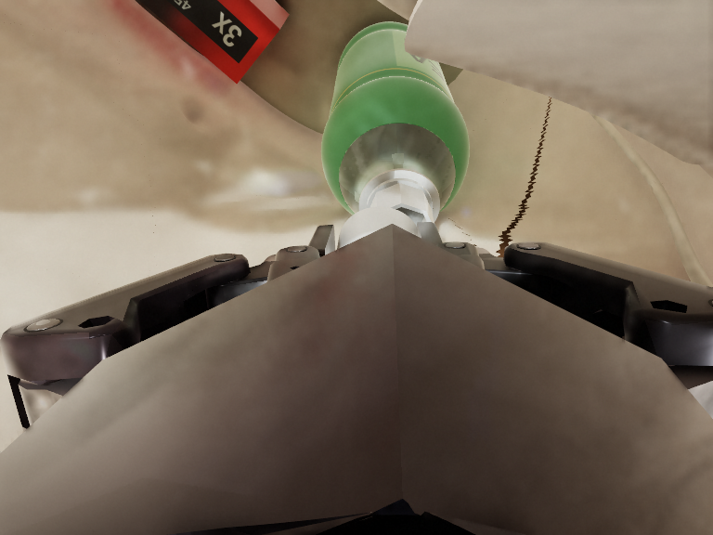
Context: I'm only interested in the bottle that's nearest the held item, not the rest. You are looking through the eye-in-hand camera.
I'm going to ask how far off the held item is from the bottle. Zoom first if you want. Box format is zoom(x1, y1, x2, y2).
zoom(280, 140, 480, 340)
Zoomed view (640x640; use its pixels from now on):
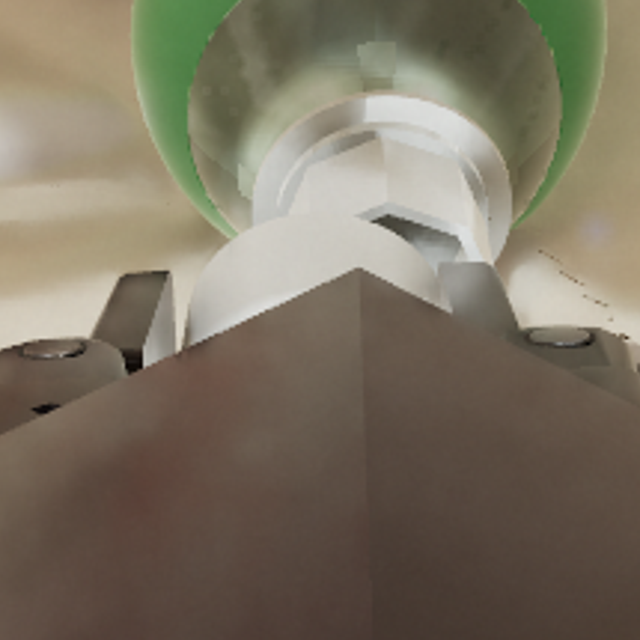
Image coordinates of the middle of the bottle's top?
(388, 297)
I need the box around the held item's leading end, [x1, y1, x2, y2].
[186, 212, 450, 440]
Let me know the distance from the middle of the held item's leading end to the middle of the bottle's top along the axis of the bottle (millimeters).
4 mm
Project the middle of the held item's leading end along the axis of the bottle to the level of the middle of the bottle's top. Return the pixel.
(318, 313)
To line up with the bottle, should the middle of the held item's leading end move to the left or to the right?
right
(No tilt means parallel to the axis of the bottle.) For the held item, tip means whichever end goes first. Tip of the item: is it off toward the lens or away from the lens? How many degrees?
Away from the lens, 4.1°
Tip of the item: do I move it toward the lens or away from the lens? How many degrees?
Toward the lens, 4.1°
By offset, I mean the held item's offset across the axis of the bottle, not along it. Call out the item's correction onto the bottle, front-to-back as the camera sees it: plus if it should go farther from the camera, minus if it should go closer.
-2 mm
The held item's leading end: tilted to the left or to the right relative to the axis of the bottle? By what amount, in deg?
right, 1.0 degrees
